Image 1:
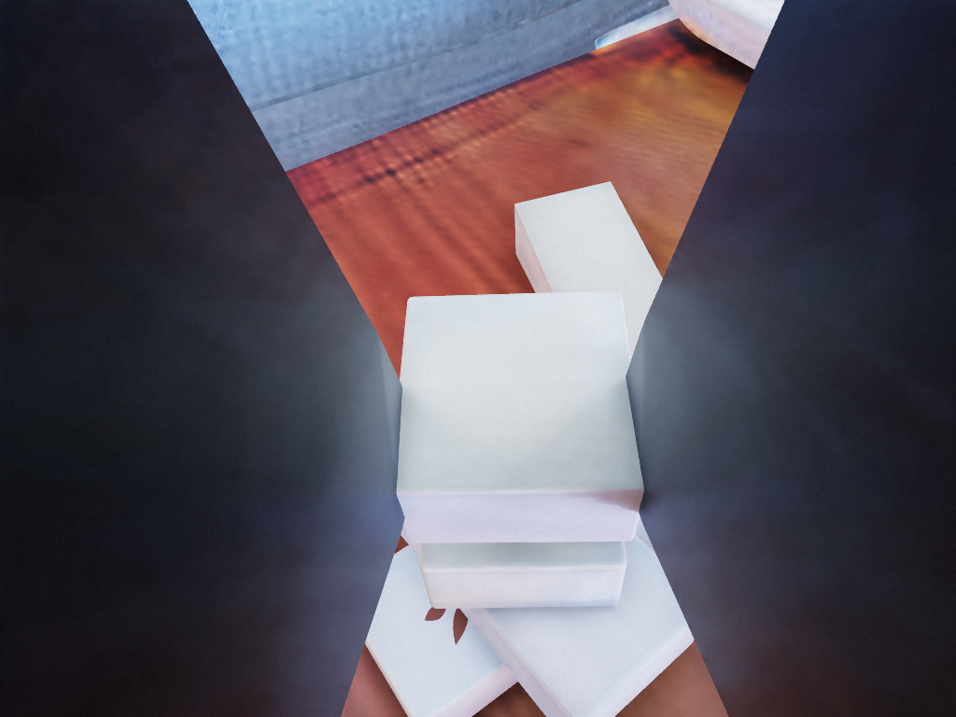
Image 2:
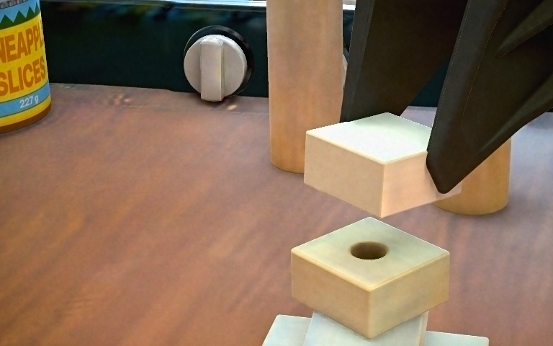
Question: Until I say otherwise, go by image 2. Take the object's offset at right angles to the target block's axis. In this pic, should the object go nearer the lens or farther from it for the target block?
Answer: Nearer

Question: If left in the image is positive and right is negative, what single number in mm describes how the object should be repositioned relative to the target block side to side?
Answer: +2.9 mm

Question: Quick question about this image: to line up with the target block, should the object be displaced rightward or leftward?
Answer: It should be displaced leftward.

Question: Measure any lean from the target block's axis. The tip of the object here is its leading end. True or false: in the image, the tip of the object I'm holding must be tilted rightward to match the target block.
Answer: True

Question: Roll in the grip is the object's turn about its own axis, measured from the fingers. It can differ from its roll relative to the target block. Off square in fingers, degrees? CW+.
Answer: +2°

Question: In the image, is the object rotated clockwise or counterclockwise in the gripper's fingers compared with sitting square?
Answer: clockwise

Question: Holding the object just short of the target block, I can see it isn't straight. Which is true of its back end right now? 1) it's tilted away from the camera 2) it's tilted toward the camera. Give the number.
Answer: 1

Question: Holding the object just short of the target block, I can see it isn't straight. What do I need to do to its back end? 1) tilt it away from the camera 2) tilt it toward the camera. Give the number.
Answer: 2

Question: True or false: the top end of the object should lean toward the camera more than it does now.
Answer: True
